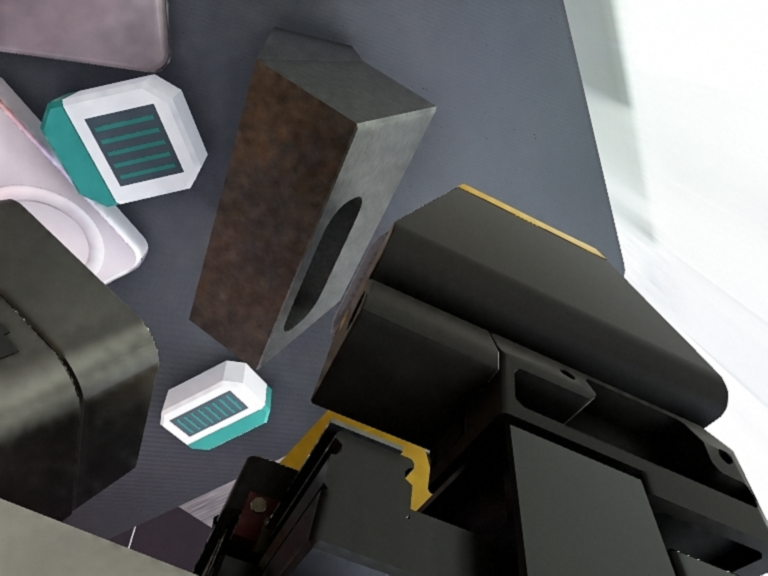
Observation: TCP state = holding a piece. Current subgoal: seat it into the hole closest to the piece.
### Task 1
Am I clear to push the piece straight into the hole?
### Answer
No. Move the piece 3 mm down in the image and 2 mm away from the camera. Then slide it straight in.
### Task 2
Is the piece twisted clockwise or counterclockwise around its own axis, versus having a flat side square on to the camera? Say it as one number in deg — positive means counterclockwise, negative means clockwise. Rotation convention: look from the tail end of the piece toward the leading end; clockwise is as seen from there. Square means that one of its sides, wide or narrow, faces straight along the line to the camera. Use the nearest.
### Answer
+36
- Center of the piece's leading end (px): (355, 279)
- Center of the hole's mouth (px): (321, 268)
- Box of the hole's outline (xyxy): [284, 196, 362, 331]
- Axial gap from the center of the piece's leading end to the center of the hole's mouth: 12 mm
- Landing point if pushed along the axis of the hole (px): (326, 259)
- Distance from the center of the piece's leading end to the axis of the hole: 4 mm
